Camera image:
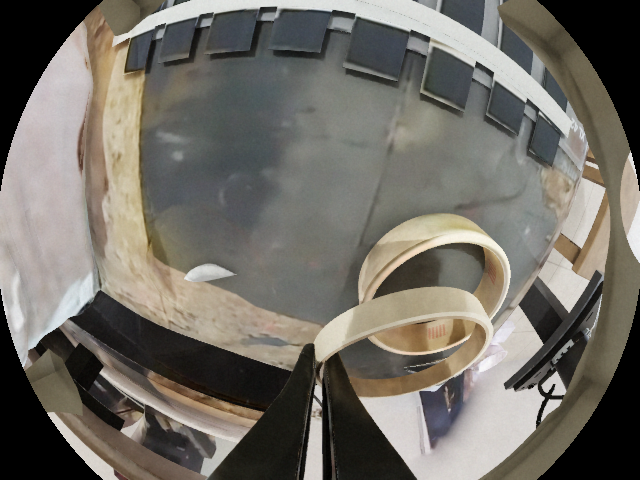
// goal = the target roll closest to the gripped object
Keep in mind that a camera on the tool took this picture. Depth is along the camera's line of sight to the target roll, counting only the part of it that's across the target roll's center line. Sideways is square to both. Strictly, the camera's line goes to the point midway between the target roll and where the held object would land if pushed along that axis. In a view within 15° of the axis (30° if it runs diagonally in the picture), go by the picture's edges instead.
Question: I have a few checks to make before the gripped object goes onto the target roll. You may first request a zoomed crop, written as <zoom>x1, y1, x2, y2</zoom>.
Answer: <zoom>240, 100, 600, 460</zoom>
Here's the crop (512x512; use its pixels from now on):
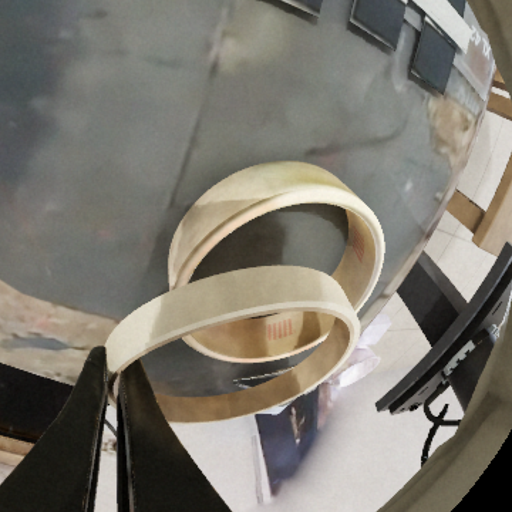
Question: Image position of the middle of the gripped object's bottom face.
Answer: (230, 354)
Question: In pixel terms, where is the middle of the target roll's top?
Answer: (286, 297)
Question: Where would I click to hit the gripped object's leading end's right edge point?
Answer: (345, 308)
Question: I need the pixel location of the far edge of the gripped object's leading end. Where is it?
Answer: (248, 391)
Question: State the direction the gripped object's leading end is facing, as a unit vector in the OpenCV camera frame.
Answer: [0.04, -0.54, 0.84]
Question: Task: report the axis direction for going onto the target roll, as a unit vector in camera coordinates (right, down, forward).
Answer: [0.11, -0.46, 0.88]
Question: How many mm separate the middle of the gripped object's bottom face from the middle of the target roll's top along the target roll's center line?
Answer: 18.6 mm
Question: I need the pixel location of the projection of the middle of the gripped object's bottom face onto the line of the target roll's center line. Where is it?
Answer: (300, 334)
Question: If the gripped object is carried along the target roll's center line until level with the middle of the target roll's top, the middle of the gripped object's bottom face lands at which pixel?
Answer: (223, 315)
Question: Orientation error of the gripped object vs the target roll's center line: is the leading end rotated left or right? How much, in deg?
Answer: left, 1°
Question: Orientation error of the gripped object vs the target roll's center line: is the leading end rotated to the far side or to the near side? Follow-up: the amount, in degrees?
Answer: near side, 6°
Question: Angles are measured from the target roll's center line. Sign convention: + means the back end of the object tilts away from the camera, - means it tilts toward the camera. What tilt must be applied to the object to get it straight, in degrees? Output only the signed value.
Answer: -6
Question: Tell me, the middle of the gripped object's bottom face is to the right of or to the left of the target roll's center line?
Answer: left
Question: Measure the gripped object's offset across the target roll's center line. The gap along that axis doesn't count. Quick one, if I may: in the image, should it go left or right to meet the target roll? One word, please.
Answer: right
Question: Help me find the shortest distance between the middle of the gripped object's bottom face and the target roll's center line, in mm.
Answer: 25.6 mm
